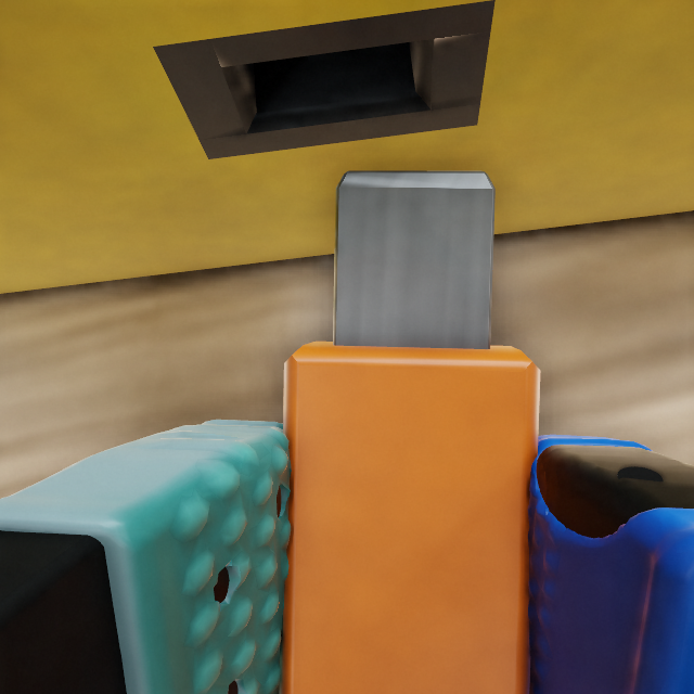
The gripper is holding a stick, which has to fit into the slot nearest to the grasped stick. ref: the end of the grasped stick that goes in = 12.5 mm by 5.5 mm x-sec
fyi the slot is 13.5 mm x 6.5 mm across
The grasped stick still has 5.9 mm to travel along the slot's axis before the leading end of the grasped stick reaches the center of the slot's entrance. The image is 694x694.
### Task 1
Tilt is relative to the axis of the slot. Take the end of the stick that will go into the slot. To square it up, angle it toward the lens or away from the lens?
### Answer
Away from the lens

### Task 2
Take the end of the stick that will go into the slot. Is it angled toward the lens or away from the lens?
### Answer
Toward the lens

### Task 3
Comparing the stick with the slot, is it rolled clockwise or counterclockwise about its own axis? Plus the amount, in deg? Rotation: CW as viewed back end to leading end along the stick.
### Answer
Counterclockwise, 2 degrees

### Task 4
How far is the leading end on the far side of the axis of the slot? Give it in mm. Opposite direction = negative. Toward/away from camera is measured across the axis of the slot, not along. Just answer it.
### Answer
4.4

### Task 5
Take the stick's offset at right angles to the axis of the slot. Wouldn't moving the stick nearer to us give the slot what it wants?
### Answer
Yes

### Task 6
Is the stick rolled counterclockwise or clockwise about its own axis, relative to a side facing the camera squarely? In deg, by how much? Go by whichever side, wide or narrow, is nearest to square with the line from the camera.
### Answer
Counterclockwise, 1 degree

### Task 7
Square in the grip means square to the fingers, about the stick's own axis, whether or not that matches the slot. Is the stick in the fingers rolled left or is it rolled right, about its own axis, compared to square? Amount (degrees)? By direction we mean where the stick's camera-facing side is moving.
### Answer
0 degrees

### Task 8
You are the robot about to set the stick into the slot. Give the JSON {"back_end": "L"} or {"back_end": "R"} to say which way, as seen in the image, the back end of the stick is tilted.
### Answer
{"back_end": "L"}
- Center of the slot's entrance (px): (332, 90)
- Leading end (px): (415, 174)
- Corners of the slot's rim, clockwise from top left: (230, 71), (426, 44), (424, 106), (251, 129)
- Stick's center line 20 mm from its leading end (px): (409, 417)
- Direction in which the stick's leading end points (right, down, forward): [0.02, -1.00, -0.06]
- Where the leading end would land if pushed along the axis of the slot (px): (406, 112)
